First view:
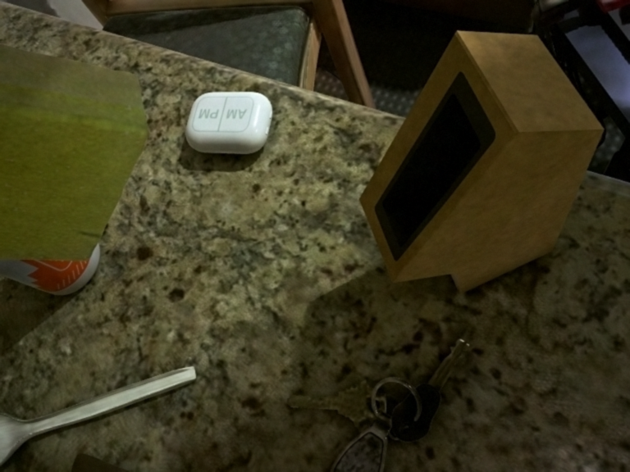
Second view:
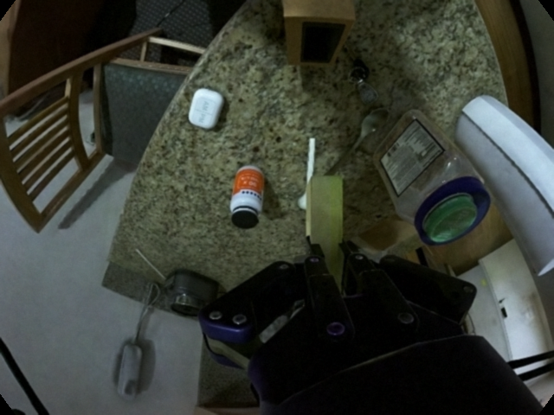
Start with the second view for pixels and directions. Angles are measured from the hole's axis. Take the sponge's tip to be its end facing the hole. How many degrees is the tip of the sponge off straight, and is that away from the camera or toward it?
16°, away from the camera

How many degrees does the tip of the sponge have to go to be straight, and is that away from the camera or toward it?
16°, toward the camera

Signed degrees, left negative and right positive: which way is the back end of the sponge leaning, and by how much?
+3°

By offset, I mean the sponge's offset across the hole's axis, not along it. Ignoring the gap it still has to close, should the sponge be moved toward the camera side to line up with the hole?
No
